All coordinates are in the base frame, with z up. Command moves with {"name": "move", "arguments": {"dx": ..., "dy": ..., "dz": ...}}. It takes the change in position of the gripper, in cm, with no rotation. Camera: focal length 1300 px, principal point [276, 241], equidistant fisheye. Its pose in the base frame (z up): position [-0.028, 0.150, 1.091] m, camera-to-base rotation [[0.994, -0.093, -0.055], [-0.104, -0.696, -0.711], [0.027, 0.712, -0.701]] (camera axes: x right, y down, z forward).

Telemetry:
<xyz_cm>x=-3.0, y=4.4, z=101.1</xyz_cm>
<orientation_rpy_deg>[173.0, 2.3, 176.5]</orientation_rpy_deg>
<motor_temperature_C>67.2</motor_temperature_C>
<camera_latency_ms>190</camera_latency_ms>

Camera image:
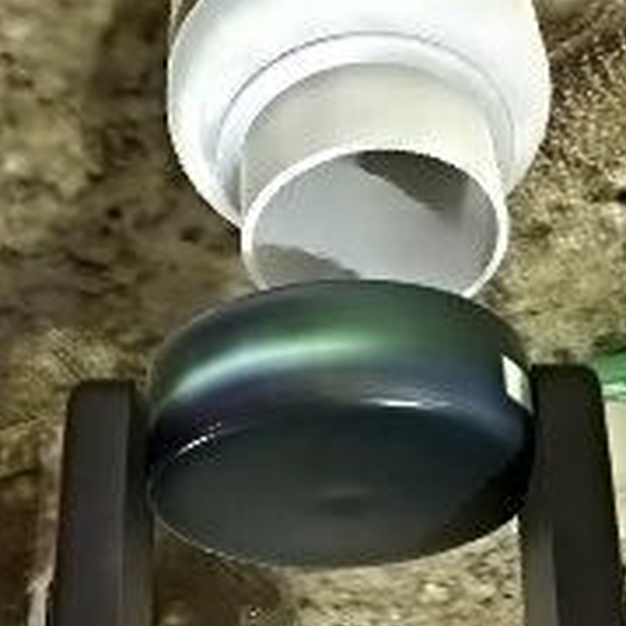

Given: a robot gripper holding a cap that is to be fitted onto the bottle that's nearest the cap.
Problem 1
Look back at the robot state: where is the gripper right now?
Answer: x=-3.0, y=4.4, z=101.1

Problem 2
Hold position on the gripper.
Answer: {"name": "move", "arguments": {"dx": 0.0, "dy": 0.0, "dz": 0.0}}

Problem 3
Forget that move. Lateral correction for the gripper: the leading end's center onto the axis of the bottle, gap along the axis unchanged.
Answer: {"name": "move", "arguments": {"dx": 0.6, "dy": -0.3, "dz": 0.0}}
